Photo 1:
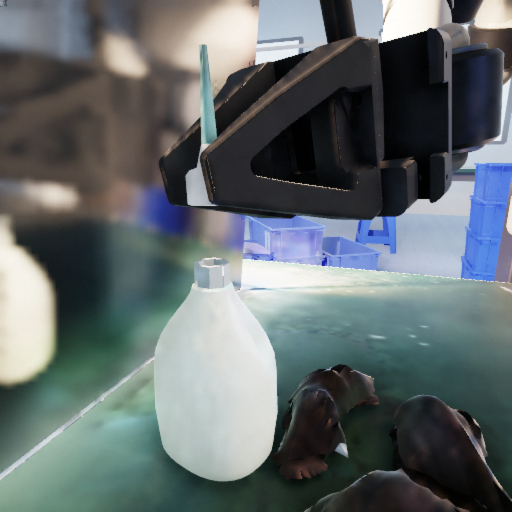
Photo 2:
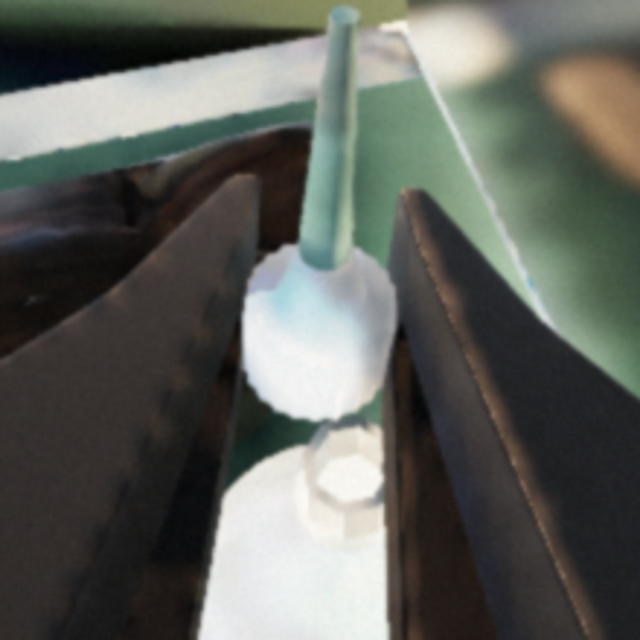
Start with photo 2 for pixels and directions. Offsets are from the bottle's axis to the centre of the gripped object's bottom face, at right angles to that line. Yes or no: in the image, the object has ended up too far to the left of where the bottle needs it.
Yes
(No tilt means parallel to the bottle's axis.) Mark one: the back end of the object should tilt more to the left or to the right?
left
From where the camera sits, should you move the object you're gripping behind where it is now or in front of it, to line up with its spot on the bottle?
In front
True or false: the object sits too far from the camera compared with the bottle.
True
